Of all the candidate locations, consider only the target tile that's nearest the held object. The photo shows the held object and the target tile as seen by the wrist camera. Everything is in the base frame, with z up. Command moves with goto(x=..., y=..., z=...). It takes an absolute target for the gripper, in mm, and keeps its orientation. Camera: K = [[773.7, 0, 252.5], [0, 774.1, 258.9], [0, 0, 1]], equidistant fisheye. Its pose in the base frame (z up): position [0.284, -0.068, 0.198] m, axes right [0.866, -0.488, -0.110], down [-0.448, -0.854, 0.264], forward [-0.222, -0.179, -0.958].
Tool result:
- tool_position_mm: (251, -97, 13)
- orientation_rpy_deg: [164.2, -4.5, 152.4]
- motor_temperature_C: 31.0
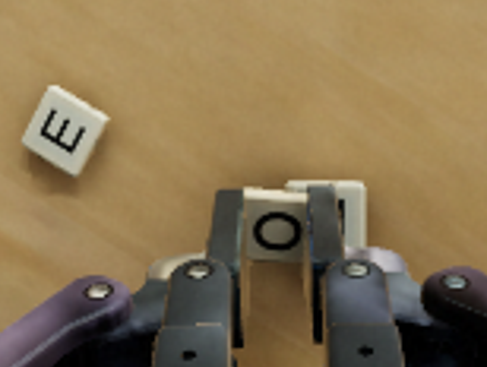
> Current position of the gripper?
(251, -97, 13)
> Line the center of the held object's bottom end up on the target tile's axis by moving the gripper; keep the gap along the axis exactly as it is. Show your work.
Now at (251, -97, 13)
Move by (11, -6, 0)
x: 251 + 11 = 262
y: -97 - 6 = -103
z: 13 + 0 = 13
Answer: goto(x=262, y=-103, z=13)
